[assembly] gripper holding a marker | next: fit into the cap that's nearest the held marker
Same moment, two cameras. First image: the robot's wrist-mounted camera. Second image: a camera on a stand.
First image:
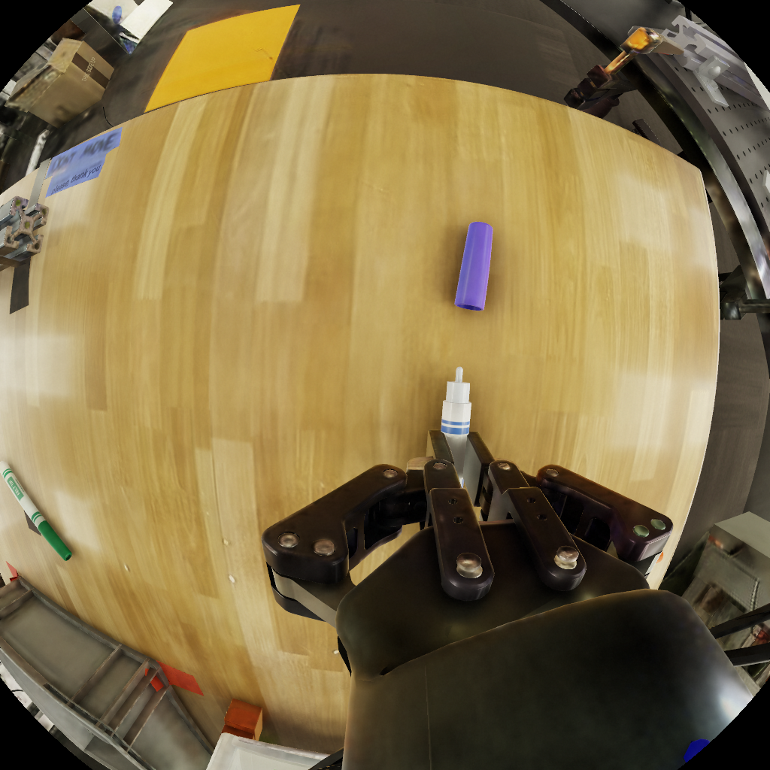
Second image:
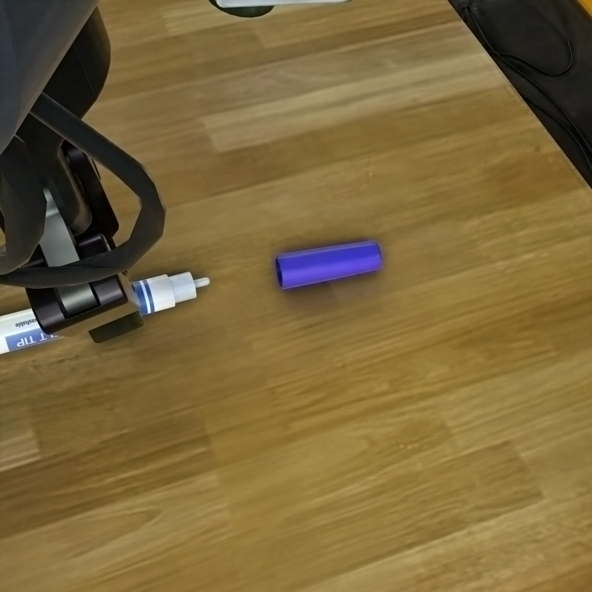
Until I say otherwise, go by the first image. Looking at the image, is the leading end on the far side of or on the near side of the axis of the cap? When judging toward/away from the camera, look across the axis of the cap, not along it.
near side
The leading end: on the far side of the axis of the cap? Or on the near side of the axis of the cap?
near side
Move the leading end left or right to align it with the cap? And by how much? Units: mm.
0.6 mm left
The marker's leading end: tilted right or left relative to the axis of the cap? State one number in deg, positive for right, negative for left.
-8
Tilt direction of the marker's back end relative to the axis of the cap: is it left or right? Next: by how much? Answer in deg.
8° right
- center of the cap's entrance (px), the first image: [469, 307]
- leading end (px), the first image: [459, 366]
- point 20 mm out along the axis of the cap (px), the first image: [462, 346]
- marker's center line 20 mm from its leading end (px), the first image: [456, 407]
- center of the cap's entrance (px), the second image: [278, 272]
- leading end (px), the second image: [209, 280]
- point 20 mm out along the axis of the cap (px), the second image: [233, 280]
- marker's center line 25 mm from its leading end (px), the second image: [152, 295]
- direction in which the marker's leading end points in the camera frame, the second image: [0.93, -0.26, 0.26]
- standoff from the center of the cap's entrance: 30.2 mm
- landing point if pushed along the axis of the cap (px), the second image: [279, 267]
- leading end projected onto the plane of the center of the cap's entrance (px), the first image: [470, 306]
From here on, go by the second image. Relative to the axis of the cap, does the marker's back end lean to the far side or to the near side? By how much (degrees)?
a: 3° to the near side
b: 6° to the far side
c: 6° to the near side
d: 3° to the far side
c
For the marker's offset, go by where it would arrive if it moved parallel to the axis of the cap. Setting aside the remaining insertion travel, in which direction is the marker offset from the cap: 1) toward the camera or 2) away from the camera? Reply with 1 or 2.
1
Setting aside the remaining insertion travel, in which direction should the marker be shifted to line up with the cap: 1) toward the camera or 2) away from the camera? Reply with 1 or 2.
2
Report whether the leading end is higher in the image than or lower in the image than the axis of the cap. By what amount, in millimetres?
1.8 mm higher
